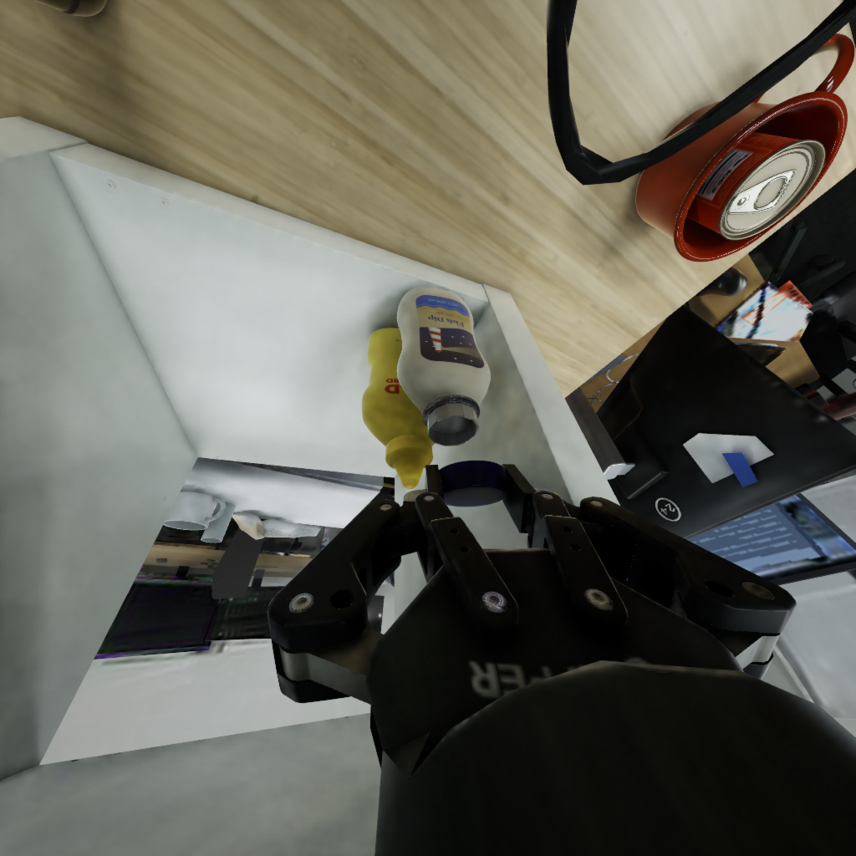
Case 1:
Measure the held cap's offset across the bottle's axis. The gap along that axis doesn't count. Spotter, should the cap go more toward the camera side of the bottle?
No

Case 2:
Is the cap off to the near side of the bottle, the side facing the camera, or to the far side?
near

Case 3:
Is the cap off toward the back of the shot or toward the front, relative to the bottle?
Toward the front

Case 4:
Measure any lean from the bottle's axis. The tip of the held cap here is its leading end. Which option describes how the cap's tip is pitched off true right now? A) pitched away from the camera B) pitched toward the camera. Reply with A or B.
B

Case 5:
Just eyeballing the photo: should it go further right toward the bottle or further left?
It should go further left.

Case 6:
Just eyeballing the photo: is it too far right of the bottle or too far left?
It's too far right.

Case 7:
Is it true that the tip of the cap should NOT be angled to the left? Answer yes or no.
no

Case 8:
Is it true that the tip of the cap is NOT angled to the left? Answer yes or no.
yes

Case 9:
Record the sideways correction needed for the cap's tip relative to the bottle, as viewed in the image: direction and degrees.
Left, 4.1°
